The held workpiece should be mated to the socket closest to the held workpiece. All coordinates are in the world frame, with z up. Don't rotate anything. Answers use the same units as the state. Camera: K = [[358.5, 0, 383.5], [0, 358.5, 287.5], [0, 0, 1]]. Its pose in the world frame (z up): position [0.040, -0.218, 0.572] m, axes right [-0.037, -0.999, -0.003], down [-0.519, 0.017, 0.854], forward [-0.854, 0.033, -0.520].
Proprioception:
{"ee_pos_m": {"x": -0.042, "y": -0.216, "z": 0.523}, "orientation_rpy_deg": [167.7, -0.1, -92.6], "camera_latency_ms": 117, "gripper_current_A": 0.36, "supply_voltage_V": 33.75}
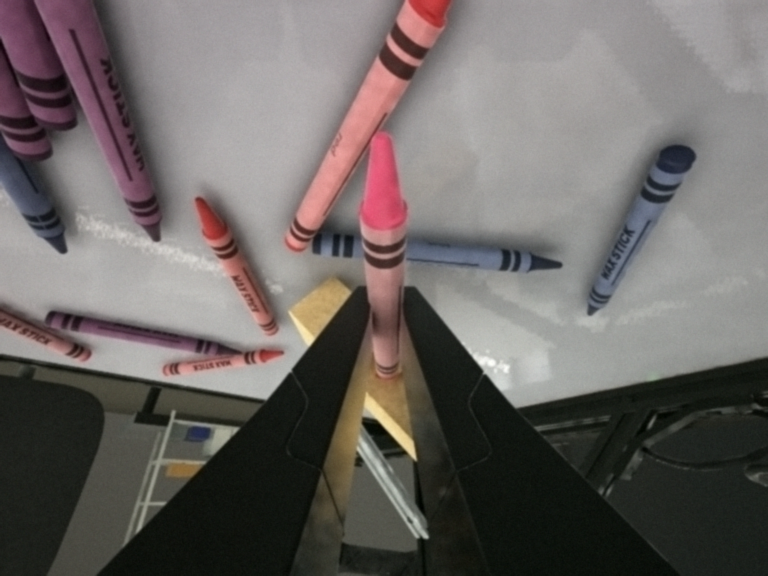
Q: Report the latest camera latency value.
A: 117 ms

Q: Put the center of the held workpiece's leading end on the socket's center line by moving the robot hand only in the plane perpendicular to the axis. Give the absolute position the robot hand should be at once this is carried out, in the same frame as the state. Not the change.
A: {"x": -0.042, "y": -0.216, "z": 0.520}
